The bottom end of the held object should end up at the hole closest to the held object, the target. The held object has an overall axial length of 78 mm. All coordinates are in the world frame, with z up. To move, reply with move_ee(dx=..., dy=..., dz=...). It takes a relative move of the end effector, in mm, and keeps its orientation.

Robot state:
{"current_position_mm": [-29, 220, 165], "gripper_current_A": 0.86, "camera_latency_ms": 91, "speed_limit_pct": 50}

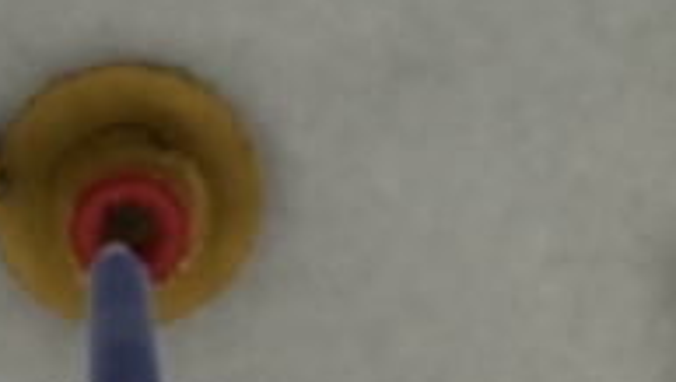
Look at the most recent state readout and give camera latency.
91 ms
